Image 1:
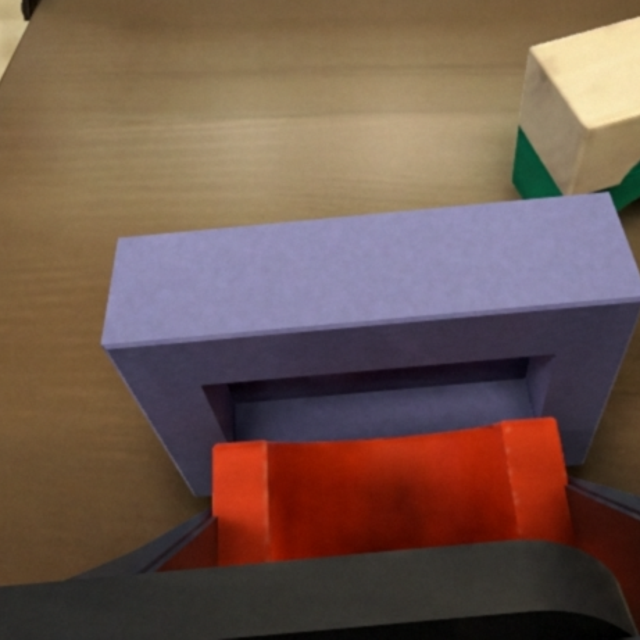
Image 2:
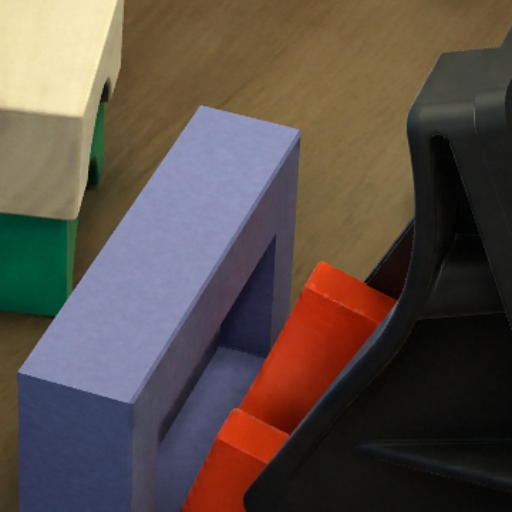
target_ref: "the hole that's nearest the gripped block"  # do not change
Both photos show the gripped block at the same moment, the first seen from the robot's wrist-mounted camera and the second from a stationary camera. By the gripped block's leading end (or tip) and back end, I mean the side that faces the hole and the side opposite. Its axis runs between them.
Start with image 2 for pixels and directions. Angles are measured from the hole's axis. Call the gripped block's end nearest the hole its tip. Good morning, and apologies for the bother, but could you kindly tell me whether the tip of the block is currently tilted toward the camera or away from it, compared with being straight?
Toward
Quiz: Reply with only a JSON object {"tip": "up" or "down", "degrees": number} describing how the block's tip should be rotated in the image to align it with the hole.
{"tip": "down", "degrees": 13}
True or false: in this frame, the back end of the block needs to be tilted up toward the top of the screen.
True
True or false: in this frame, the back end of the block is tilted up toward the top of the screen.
False
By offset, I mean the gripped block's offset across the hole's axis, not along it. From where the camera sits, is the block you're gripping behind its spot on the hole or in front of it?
In front
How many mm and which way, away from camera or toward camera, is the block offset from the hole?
1.6 mm toward the camera.
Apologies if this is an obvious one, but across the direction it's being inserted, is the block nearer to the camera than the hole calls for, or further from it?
nearer
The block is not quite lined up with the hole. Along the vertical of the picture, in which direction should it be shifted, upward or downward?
Downward
